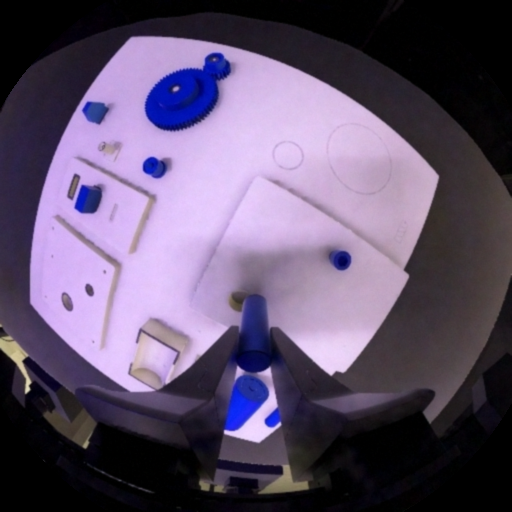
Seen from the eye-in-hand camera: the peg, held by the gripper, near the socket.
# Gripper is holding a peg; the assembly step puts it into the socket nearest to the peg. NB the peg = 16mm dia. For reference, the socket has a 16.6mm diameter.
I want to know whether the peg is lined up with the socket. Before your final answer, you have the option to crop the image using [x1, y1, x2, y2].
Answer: [160, 260, 290, 390]
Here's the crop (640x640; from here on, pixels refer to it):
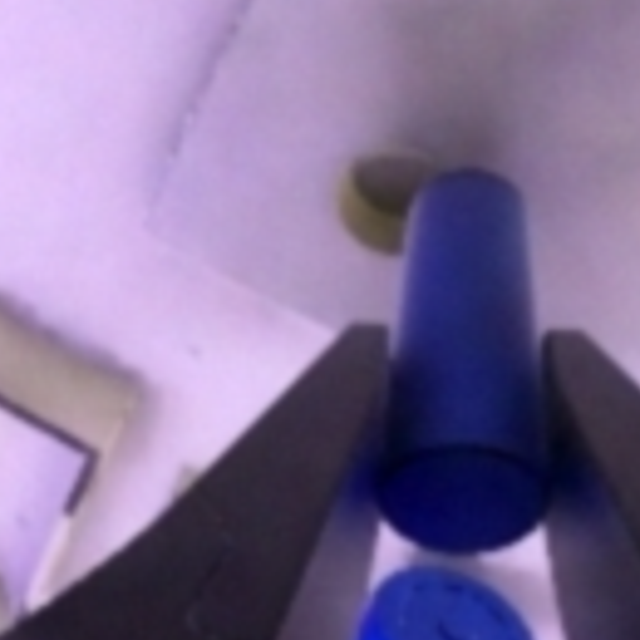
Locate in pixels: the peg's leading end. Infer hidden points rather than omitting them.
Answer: [469, 218]
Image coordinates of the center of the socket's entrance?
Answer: [395, 201]
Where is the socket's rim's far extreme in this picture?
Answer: [391, 254]
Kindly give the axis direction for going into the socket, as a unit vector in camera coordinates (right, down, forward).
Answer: [-0.01, -0.17, 0.99]
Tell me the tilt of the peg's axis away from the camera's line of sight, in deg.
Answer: 33°
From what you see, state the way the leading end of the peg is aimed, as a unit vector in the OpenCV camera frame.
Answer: [0.01, -0.33, 0.94]
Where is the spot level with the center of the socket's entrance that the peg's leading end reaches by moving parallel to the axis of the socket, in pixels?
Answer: [469, 189]
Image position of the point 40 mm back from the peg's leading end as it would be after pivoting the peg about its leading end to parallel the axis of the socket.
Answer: [470, 381]
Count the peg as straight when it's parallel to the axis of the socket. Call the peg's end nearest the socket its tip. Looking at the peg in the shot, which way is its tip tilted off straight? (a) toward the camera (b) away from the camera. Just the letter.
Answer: a
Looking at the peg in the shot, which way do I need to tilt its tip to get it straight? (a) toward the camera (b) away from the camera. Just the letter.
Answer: b
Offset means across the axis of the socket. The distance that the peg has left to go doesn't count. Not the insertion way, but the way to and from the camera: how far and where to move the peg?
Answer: 3 mm farther from the camera
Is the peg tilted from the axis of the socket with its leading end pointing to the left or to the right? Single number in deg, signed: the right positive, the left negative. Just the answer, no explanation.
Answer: 0
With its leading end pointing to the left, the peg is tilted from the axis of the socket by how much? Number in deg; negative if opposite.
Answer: 0
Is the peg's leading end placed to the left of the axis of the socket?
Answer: no
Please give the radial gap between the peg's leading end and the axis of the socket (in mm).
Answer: 11 mm
